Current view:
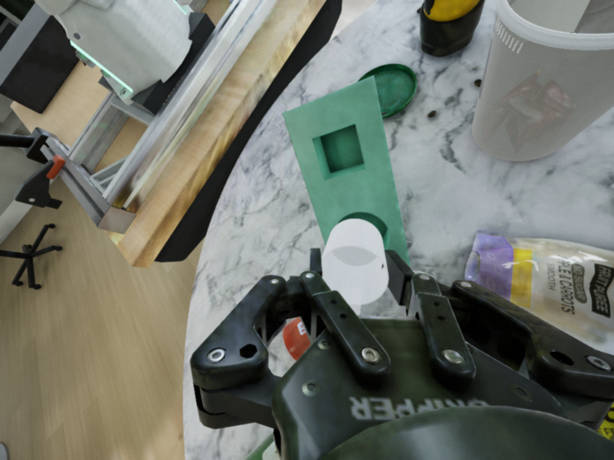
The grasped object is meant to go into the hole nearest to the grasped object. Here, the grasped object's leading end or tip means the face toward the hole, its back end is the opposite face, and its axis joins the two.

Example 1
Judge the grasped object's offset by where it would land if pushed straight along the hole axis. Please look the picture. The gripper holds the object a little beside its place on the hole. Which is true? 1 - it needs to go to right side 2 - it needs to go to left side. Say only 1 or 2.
1
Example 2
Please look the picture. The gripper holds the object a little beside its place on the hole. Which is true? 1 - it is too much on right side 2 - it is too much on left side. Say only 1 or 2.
2
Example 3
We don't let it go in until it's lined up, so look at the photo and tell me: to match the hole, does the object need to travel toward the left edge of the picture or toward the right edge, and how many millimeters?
Toward the right edge, 4 mm
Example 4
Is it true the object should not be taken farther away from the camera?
Yes
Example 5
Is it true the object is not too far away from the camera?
No
